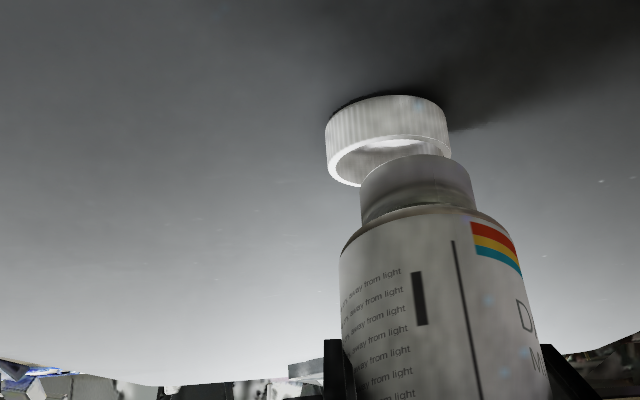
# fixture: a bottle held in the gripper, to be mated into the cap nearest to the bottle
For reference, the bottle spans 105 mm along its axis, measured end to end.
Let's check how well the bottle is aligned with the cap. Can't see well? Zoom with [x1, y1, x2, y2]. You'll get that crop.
[200, 20, 580, 400]
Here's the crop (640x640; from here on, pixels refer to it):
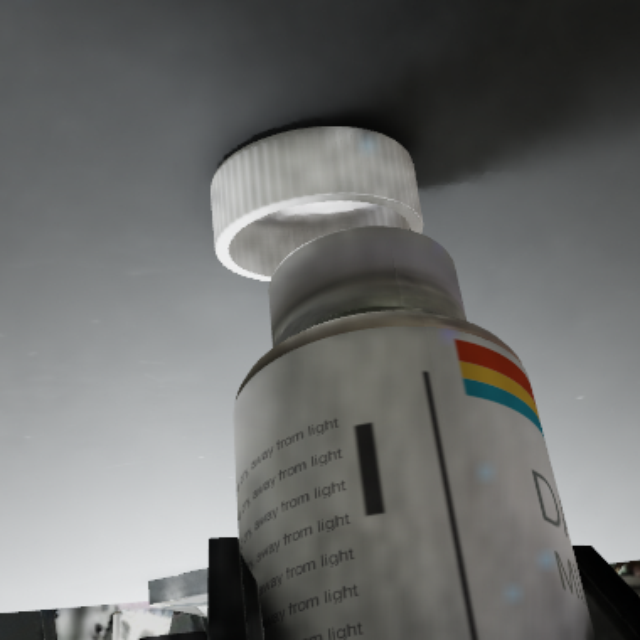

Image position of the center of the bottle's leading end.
[361, 287]

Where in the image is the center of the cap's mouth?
[318, 243]

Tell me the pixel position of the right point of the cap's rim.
[411, 230]

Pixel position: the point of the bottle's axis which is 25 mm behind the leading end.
[378, 402]

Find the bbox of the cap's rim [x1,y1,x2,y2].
[227, 201, 411, 279]

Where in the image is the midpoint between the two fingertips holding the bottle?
[393, 589]

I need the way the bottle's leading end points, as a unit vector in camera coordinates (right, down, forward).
[-0.02, -0.80, 0.60]

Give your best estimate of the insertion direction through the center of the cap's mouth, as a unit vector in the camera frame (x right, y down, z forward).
[-0.07, -0.93, 0.37]

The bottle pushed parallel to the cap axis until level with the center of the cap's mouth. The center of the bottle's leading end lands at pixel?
[354, 237]

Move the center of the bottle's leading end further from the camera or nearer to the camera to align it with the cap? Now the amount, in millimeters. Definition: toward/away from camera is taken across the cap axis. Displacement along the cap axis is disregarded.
0.2 mm further

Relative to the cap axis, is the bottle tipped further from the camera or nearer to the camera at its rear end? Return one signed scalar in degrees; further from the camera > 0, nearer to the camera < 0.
-16

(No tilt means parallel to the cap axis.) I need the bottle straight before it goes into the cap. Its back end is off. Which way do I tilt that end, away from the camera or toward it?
Away from the camera.

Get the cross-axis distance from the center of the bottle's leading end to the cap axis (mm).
7.0
